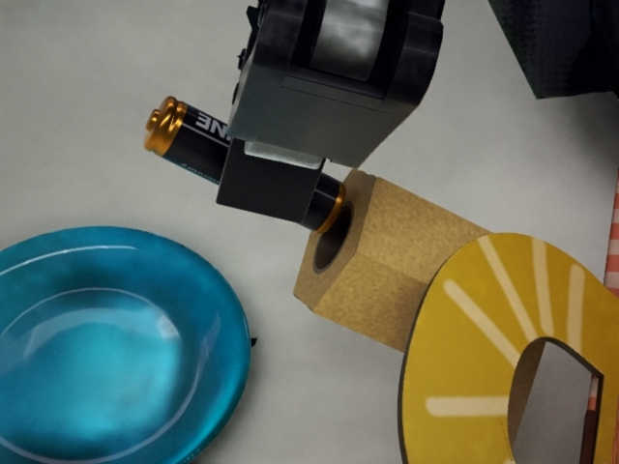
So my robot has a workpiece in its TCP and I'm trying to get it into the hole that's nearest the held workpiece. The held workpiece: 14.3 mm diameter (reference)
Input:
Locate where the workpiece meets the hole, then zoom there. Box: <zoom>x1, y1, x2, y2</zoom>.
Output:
<zoom>140, 80, 440, 380</zoom>
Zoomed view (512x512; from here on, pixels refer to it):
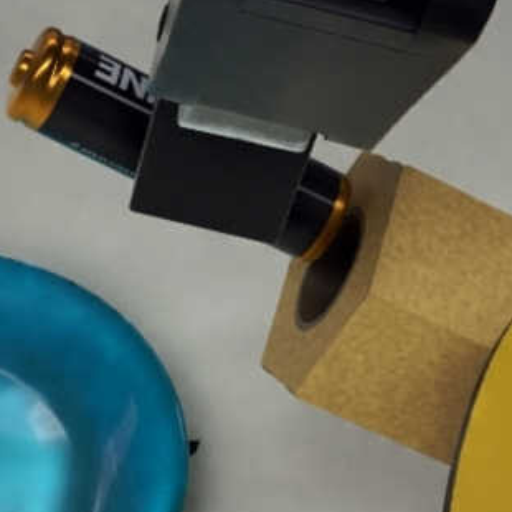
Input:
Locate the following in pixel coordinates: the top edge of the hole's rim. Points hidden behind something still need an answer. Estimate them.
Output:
(355, 213)
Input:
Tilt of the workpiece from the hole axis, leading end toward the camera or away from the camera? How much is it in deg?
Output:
0.3° toward
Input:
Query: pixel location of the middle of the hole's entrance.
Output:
(329, 268)
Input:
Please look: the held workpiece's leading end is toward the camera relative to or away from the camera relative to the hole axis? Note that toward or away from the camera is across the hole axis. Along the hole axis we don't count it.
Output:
away
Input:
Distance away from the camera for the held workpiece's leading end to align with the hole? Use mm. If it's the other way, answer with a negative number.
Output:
-4
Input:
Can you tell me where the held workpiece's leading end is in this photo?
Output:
(329, 221)
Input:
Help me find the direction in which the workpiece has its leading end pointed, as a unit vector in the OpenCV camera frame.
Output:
[0.86, 0.42, 0.28]
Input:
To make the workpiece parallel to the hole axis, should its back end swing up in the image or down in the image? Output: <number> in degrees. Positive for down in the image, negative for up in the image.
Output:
1.0
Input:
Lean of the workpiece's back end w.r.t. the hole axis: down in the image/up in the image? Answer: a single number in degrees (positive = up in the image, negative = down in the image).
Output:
1.0
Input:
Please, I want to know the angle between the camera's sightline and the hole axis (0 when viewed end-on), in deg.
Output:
72.0
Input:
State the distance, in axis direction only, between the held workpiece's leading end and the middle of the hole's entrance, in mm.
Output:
2
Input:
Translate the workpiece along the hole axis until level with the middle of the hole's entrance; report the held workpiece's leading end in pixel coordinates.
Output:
(339, 226)
